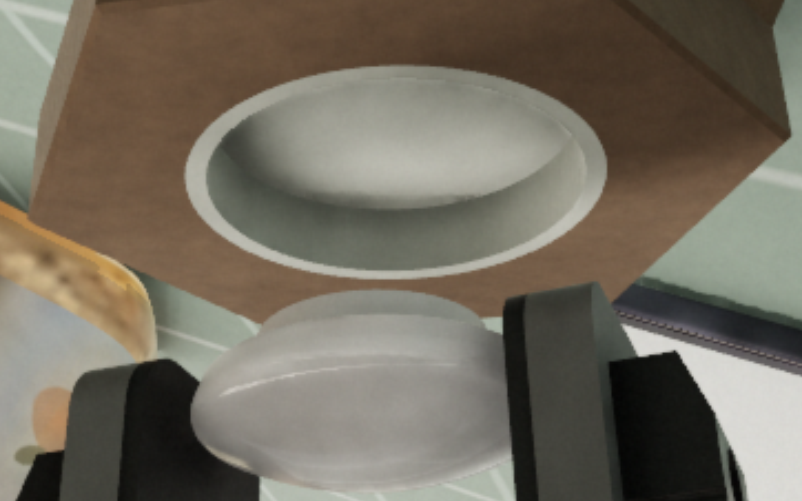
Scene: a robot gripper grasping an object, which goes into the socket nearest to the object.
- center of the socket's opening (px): [396, 184]
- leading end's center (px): [372, 339]
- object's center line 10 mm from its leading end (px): [375, 454]
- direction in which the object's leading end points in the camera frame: [-0.03, -0.86, 0.50]
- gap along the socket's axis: 16 mm
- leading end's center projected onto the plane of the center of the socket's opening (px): [369, 175]
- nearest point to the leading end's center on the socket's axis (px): [400, 347]
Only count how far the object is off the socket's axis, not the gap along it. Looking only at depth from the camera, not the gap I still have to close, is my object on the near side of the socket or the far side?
It's on the near side.
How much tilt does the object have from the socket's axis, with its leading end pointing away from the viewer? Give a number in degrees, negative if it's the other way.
-1
